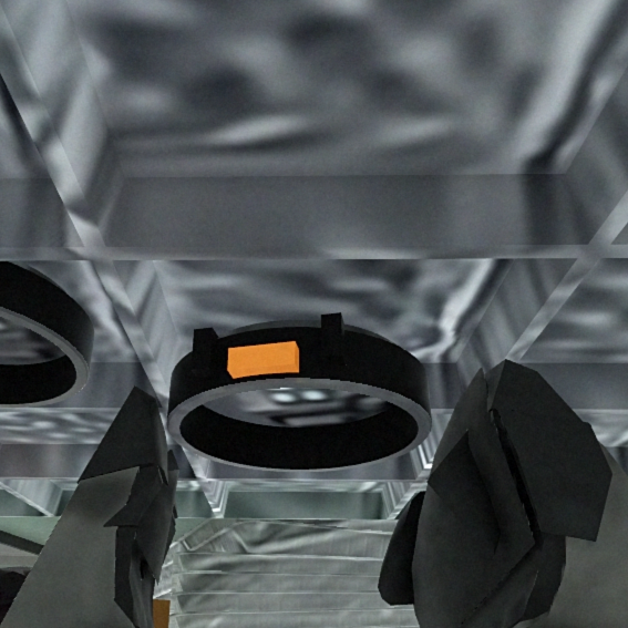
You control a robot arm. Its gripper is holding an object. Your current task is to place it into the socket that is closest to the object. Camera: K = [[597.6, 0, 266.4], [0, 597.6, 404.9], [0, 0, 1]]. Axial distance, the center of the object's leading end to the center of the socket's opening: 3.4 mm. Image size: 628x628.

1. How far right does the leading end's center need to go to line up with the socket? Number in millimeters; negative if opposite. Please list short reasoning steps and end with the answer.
Leading end at [297, 375], socket at [328, 350]
Gap along the axis ≈ 3.4 mm
Pushed straight in, it lands at [297, 359]
Its miss has a component of 31.2 px left
Scale that way ≈ 5.35 px/mm
Offset = 31.2 / 5.35 = 5.8 mm
=> +5.8
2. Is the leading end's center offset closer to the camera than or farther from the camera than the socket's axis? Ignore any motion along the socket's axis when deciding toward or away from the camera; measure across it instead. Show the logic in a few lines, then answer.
Leading end at [297, 375], socket at [328, 350]
Gap along the axis ≈ 3.4 mm
Pushed straight in, it lands at [297, 359]
Its miss has a component of 8.5 px farther from the camera
Scale that way ≈ 2.5 px/mm
Offset = 8.5 / 2.5 = 3.4 mm
=> Farther
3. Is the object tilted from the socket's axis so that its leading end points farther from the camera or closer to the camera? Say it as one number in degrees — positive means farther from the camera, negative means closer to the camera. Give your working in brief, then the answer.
Leading end at [297, 375]
10 mm back along its center line: [297, 425]
If it were straight, that would be at [298, 425]
The difference has a component of 0.2 px farther from the camera
At about 1.99 px/mm, that's 0.2 / 1.99 = 0.1 mm
Its tail end leans asin(0.1 / 10) = 1° that way, so its leading end points closer to the camera
=> -1
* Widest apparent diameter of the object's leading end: 237 px
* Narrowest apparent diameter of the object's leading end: 103 px
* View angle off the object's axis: 65 deg
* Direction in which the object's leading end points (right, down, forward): [0.02, -0.92, 0.38]
